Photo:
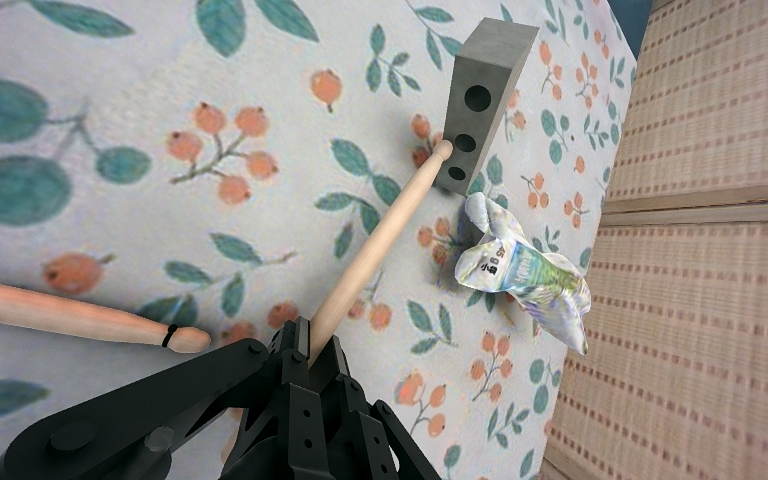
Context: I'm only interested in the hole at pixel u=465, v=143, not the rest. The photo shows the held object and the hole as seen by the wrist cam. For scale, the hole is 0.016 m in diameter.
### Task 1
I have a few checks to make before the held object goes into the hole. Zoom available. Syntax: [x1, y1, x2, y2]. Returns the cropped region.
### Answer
[400, 110, 500, 210]
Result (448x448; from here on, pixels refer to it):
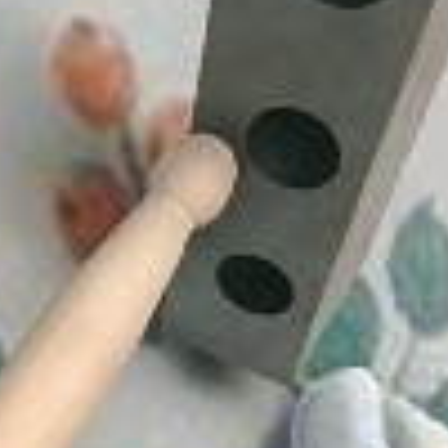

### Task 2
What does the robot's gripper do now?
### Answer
Move the held object 10.9 mm right and 8.2 mm towards the camera. Then push it straight in.
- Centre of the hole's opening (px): [291, 150]
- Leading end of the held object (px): [214, 147]
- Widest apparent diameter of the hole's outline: 99 px
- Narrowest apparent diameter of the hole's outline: 77 px
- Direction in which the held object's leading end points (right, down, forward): [0.55, -0.81, 0.23]

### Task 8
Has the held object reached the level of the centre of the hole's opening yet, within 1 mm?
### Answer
Yes
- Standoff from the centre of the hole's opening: 0.3 mm
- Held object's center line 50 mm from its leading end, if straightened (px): [65, 364]
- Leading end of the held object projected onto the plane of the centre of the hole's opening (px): [215, 145]
